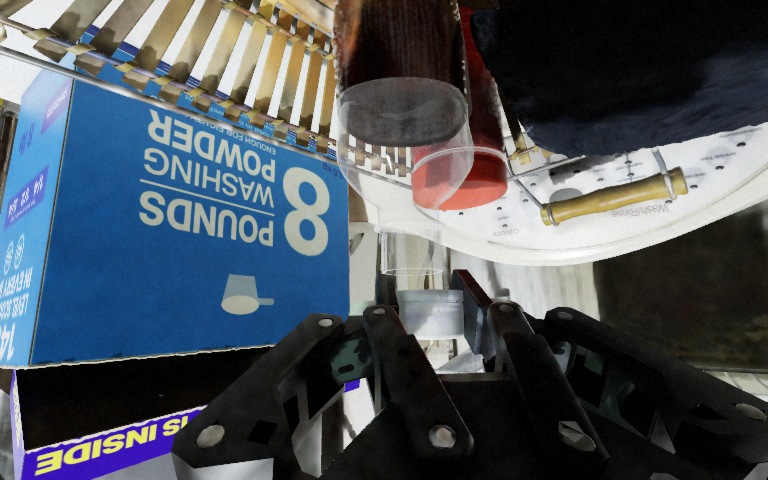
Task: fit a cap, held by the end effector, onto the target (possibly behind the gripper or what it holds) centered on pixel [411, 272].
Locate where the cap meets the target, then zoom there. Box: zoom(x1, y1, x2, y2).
zoom(330, 210, 480, 360)
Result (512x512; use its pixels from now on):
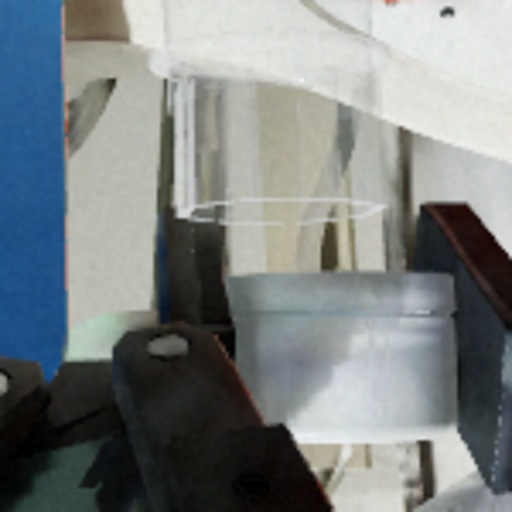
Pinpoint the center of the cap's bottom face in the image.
(330, 278)
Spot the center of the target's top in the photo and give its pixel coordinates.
(278, 212)
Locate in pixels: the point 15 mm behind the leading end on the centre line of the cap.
(334, 398)
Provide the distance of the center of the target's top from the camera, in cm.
15.1 cm
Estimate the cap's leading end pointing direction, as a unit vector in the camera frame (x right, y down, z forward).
[-0.01, -0.98, 0.20]
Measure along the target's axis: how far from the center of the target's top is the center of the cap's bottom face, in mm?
8 mm
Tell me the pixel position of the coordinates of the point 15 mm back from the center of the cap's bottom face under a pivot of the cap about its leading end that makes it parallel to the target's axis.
(335, 398)
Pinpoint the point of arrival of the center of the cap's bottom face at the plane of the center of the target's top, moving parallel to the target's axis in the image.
(327, 217)
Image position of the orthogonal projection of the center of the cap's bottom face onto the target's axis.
(280, 275)
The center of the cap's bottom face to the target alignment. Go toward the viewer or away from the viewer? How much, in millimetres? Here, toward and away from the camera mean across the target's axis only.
Unclear from this view: probably between 20 mm toward and 5 mm toward. I'd look again from closer, or from another side.
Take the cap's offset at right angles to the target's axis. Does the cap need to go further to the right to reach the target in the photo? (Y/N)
N
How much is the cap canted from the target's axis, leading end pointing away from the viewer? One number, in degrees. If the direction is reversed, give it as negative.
-1
